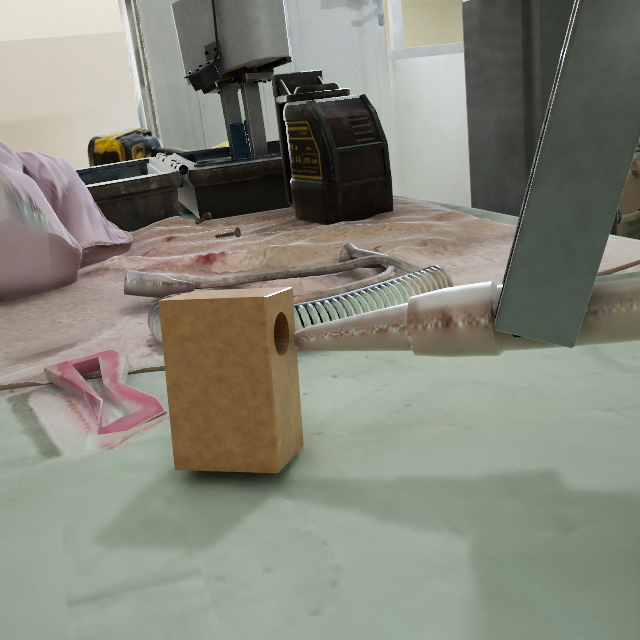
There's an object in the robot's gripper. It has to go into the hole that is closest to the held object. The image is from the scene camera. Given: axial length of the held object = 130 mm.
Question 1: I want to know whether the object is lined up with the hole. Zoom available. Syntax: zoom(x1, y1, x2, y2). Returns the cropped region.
zoom(250, 210, 440, 400)
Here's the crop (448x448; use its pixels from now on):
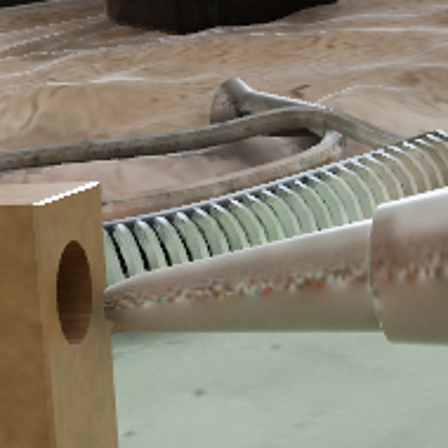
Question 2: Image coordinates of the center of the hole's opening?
x=74, y=293
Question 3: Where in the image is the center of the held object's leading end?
x=110, y=306
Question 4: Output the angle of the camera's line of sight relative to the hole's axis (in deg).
71
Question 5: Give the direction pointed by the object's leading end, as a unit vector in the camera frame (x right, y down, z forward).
[-0.94, 0.12, 0.32]
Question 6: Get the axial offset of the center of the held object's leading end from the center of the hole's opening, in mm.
1.5
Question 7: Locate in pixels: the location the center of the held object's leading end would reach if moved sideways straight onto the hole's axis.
x=86, y=293
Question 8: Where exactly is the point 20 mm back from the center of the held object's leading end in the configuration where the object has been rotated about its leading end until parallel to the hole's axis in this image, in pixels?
x=266, y=303
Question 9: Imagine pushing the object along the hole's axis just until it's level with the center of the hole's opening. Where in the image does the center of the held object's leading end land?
x=98, y=306
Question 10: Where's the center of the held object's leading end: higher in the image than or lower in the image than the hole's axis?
Lower
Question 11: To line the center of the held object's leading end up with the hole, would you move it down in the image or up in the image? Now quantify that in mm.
1.7 mm up
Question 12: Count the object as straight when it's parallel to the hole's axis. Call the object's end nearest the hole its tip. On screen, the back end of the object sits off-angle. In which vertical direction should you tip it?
Down
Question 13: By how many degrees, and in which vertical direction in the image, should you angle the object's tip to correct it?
5° up
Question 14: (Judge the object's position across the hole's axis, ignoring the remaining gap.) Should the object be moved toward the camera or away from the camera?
toward the camera
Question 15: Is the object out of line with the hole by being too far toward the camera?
No
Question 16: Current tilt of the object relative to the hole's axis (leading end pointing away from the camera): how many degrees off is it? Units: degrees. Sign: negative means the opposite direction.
4
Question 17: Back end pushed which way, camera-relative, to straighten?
Away from the camera.
